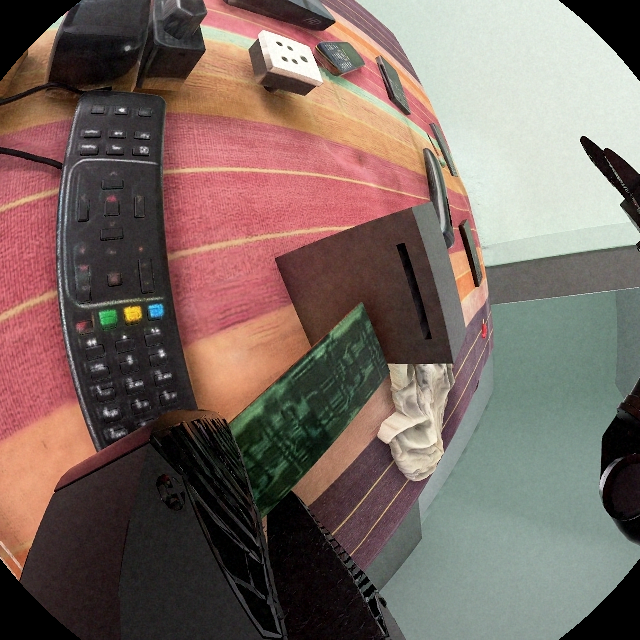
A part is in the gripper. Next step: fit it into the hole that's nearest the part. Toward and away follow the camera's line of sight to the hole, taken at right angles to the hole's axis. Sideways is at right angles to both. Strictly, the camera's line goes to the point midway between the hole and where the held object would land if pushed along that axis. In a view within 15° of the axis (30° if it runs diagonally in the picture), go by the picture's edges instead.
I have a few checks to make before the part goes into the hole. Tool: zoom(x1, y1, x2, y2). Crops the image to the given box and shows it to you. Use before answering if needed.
zoom(230, 240, 570, 580)
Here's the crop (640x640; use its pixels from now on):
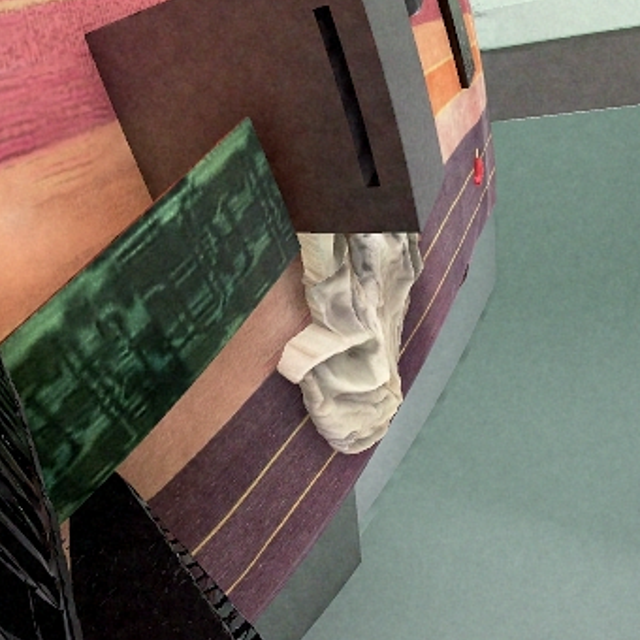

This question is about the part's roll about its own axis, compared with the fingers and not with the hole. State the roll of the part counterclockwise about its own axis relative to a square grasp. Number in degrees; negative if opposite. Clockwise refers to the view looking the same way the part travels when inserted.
-1

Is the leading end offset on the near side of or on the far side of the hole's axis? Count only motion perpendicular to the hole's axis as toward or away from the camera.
far side

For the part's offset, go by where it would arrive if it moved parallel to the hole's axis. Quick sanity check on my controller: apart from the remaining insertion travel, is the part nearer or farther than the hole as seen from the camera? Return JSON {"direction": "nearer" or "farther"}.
{"direction": "farther"}

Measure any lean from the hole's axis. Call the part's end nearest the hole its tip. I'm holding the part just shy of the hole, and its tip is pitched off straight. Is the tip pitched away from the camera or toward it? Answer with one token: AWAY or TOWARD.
TOWARD

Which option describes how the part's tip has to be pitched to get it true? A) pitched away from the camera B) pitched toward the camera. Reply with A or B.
A

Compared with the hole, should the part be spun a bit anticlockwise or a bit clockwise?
anticlockwise

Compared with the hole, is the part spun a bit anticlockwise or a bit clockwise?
clockwise

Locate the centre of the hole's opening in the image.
(349, 101)

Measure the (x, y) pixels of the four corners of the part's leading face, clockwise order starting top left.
(245, 115), (249, 115), (302, 248), (298, 247)

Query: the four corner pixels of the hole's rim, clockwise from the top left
(312, 8), (328, 4), (380, 186), (365, 187)

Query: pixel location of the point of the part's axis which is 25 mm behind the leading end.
(216, 254)

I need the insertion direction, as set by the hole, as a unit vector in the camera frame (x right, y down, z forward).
[0.61, -0.44, 0.66]

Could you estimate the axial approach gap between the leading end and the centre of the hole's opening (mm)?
5.4

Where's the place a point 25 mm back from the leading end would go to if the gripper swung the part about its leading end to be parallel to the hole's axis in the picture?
(221, 244)

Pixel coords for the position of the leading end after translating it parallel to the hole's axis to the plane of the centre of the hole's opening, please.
(286, 176)
